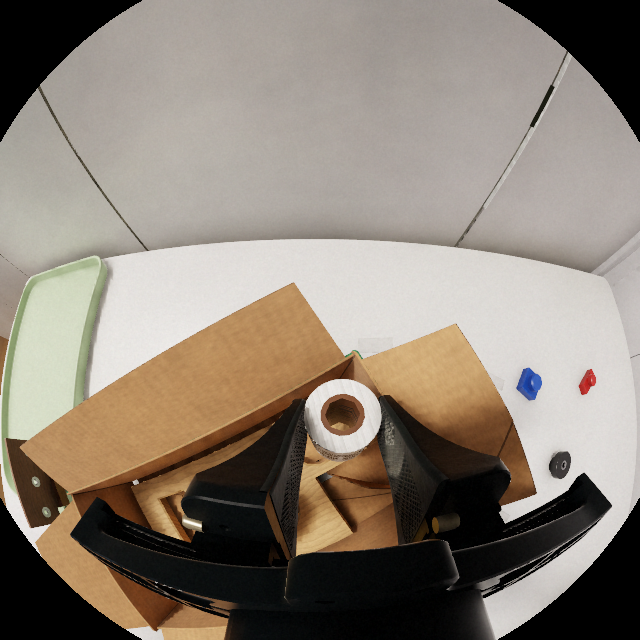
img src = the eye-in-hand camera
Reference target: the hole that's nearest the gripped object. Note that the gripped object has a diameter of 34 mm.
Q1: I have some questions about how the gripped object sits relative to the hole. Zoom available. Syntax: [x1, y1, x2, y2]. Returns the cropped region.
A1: [270, 330, 420, 480]
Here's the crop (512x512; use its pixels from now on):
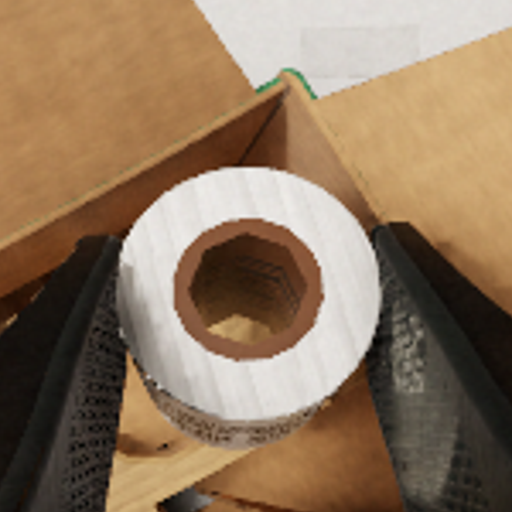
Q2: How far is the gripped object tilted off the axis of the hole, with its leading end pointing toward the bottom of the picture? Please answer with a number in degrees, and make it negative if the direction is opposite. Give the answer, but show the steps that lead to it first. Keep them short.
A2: Leading end at (238, 356)
30 mm back along its center line: (244, 317)
If it were straight, that would be at (258, 372)
The difference has a component of 55.5 px toward the top of the picture
At about 6.83 px/mm, that's 55.5 / 6.83 = 8.1 mm
Its back end leans asin(8.1 / 30) = 16° that way, so its leading end points toward the bottom of the picture
Answer: 16
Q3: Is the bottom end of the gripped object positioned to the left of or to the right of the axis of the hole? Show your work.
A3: Leading end at (238, 356), hole at (148, 378)
Gap along the axis ≈ 41.3 mm
Pushed straight in, it lands at (221, 341)
Its miss has a component of 72.5 px right
Scale that way ≈ 4.54 px/mm
Offset = 72.5 / 4.54 = 16.0 mm
Answer: Right
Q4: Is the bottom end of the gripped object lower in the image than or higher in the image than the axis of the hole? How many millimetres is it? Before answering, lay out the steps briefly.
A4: Leading end at (238, 356), hole at (148, 378)
Gap along the axis ≈ 41.3 mm
Pushed straight in, it lands at (221, 341)
Its miss has a component of 37.4 px toward the top of the picture
Scale that way ≈ 4.36 px/mm
Offset = 37.4 / 4.36 = 8.6 mm
Answer: 8.6 mm higher
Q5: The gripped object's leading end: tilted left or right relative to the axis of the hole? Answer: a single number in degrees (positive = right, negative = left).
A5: 4
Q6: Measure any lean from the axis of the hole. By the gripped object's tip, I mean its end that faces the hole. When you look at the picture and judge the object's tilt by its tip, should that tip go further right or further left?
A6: The tip should go further left.
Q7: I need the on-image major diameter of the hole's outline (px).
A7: 176
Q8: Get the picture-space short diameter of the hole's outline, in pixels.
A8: 167
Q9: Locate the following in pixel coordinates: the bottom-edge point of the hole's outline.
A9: (148, 463)
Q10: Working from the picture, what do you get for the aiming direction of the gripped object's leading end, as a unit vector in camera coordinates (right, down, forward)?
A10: [0.05, 0.60, 0.80]
